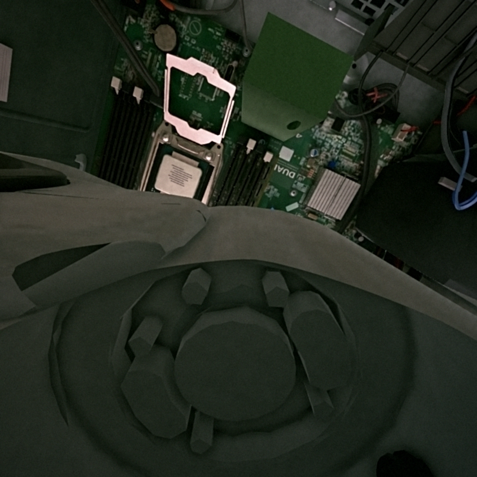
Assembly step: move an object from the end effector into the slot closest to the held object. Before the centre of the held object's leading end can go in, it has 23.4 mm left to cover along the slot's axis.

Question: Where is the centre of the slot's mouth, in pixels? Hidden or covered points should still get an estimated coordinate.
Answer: (293, 125)
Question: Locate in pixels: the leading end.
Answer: (275, 156)
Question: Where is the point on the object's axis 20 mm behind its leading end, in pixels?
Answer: (263, 182)
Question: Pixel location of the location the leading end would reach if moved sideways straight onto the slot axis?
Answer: (278, 158)
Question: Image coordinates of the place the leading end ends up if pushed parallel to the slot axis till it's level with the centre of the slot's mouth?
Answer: (290, 123)
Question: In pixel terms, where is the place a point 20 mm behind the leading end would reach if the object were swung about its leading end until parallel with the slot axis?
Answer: (263, 182)
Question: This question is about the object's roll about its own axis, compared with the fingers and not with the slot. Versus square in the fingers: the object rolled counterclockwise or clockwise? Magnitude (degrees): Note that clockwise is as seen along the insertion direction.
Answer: 1.3° clockwise
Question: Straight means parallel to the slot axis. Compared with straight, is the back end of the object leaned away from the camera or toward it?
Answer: Toward the camera
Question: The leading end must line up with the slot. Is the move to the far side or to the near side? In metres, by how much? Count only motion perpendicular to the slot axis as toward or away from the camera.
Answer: Unclear from this view: probably between 0.0070 m to the near side and 0.0070 m to the far side. I'd look again from closer, or from another side.
